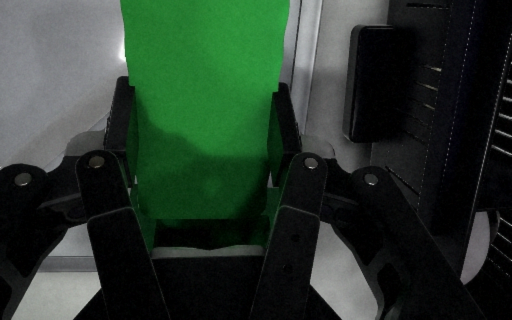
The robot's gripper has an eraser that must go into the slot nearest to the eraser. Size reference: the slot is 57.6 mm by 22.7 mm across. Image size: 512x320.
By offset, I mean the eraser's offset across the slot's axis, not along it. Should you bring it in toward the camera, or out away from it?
In toward the camera

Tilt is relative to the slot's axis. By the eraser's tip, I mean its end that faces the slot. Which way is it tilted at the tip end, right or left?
right

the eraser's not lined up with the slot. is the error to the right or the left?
to the left

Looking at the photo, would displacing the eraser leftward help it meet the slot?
No

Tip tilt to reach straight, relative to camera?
22° away from the camera.

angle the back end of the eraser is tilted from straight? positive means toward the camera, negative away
-22°
